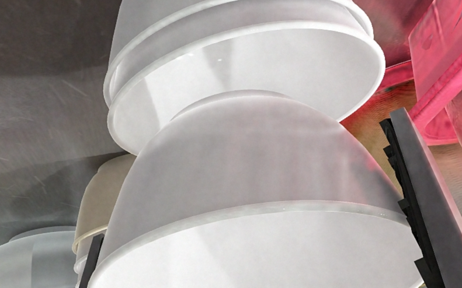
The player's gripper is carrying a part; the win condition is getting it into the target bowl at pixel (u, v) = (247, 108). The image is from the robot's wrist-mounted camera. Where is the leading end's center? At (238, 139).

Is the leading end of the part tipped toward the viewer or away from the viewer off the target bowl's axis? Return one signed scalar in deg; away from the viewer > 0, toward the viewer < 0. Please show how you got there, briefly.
If it were straight, the part would be seen about 68° from end-on
It's seen about 55° from end-on
Its tail end leans 68 - 55 = 13° toward the viewer, so its leading end points away from the viewer
=> 13
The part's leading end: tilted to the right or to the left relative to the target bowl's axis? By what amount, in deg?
4° right
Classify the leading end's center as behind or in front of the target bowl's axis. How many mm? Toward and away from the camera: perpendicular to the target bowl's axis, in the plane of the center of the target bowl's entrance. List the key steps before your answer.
Leading end at (238, 139), target bowl at (247, 108)
Gap along the axis ≈ 9.8 mm
Pushed straight in, it lands at (231, 112)
Its miss has a component of 0.3 px away from the viewer
Scale that way ≈ 1.27 px/mm
Offset = 0.3 / 1.27 = 0.2 mm
=> 0.2 mm behind
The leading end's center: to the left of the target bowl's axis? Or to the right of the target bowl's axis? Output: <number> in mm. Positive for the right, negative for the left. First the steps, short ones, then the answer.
Leading end at (238, 139), target bowl at (247, 108)
Gap along the axis ≈ 9.8 mm
Pushed straight in, it lands at (231, 112)
Its miss has a component of 16.2 px to the left
Scale that way ≈ 3.02 px/mm
Offset = 16.2 / 3.02 = 5.4 mm
=> -5.4
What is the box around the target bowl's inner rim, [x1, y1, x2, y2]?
[114, 28, 380, 162]
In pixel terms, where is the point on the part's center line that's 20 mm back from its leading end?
(246, 193)
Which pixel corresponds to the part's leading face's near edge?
(226, 90)
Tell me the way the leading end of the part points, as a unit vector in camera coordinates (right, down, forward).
[-0.08, -0.77, 0.63]
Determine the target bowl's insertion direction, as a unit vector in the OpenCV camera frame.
[-0.19, -0.87, 0.45]
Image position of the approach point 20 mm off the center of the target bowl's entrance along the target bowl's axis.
(261, 164)
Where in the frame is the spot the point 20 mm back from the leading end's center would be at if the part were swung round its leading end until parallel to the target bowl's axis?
(252, 197)
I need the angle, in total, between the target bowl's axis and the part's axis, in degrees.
13
